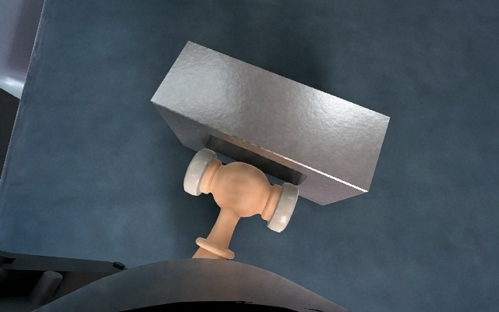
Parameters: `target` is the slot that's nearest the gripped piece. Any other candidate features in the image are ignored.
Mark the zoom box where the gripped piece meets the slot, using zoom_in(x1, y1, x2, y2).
zoom_in(160, 60, 400, 300)
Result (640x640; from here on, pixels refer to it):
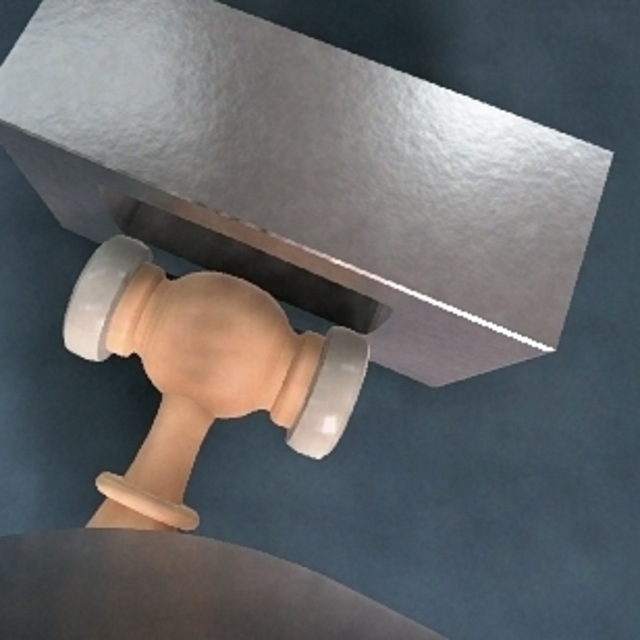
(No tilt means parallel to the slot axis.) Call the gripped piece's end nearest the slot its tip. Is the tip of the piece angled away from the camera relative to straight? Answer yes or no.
yes
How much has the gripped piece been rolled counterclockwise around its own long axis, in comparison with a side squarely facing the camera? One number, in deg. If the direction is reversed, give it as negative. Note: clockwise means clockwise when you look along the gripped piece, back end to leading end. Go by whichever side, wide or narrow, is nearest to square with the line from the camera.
+4
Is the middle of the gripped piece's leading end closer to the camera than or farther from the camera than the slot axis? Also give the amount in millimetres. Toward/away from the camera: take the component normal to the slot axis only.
13.1 mm farther
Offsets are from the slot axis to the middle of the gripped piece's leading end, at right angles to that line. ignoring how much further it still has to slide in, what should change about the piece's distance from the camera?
make it closer
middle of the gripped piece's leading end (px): (242, 282)
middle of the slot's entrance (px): (240, 265)
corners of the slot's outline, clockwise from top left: (92, 179), (400, 309), (365, 337), (119, 232)
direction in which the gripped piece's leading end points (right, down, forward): [0.39, -0.87, 0.32]
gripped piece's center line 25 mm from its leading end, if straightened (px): (204, 367)
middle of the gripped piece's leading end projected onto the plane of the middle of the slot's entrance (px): (243, 280)
